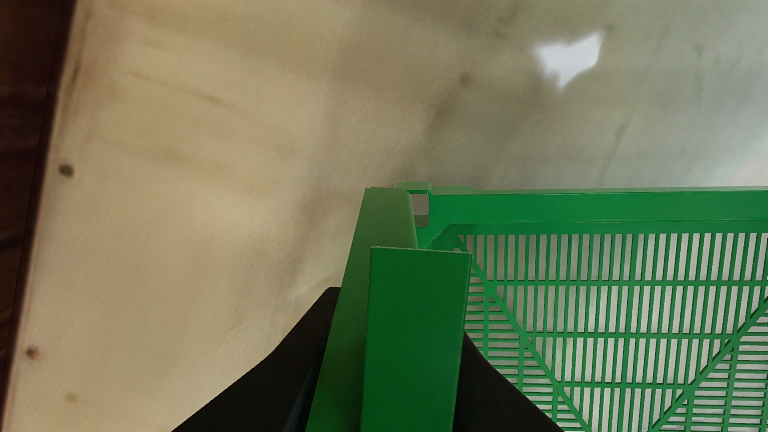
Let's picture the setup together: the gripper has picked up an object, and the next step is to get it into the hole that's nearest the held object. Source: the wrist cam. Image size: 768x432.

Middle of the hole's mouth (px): (411, 210)
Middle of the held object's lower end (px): (387, 204)
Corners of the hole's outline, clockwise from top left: (393, 193), (428, 192), (429, 227), (394, 227)
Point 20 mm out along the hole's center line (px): (409, 220)
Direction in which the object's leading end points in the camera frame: [0.02, -0.27, 0.96]

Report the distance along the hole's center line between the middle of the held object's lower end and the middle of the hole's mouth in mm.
Can't tell exactly when looking along the axis: probably 0 to 23 mm. A side view would help.
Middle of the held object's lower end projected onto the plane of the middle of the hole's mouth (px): (389, 200)

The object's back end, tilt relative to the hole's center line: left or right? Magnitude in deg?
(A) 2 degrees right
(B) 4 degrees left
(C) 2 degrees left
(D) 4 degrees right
D

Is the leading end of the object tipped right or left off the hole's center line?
Left

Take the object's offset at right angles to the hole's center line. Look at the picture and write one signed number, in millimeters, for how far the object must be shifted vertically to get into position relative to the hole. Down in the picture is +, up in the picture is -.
+4.7 mm

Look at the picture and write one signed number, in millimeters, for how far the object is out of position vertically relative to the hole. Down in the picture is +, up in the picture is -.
-4.7 mm

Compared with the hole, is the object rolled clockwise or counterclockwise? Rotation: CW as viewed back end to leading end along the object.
Clockwise

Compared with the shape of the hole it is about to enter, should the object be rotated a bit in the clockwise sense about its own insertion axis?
No

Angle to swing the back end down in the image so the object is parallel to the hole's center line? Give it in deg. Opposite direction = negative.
-3

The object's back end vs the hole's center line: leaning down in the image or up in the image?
Down

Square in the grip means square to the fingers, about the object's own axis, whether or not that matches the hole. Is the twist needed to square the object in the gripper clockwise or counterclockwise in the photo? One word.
counterclockwise

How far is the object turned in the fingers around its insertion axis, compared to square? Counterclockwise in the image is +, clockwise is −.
-3°
